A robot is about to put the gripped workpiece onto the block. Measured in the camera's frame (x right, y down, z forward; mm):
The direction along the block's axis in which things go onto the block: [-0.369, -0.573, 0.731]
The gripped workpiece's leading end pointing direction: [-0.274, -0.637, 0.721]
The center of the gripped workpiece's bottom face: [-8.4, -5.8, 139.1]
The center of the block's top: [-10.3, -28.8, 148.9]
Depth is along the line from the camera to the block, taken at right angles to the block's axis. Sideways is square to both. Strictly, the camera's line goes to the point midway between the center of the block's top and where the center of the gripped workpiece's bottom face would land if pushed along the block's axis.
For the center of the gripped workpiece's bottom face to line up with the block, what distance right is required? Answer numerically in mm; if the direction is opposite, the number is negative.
11.1
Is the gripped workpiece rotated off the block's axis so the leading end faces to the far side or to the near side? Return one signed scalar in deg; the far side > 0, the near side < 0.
0
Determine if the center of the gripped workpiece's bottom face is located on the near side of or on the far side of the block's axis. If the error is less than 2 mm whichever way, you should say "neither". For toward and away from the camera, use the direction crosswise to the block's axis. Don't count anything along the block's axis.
Far side
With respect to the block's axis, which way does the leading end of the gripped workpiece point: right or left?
Right
